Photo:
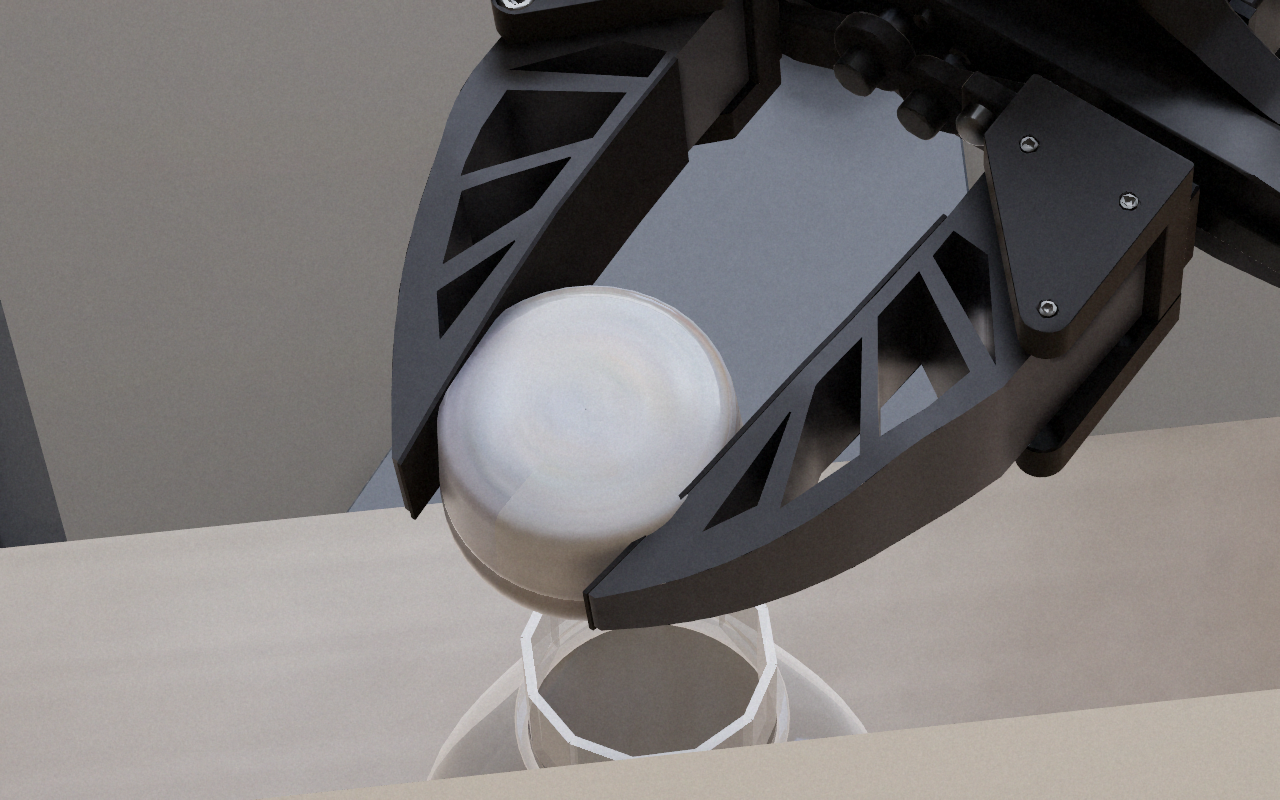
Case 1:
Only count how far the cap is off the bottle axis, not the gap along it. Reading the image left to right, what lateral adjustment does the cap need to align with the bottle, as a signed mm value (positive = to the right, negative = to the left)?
+6 mm
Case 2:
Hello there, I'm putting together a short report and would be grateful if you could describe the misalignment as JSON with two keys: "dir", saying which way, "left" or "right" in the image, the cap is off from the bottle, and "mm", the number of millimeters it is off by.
{"dir": "left", "mm": 6}
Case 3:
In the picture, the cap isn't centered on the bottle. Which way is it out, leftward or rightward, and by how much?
Leftward, 6 mm
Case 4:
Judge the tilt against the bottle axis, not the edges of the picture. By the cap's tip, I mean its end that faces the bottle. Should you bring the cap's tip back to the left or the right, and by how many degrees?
The left, 2°
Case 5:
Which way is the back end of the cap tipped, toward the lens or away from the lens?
Toward the lens
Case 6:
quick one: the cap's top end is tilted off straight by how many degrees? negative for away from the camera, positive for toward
+3°
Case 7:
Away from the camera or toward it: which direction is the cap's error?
Away from the camera.
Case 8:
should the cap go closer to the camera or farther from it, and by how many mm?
closer to the camera, 11 mm
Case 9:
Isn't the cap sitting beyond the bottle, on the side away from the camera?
Yes
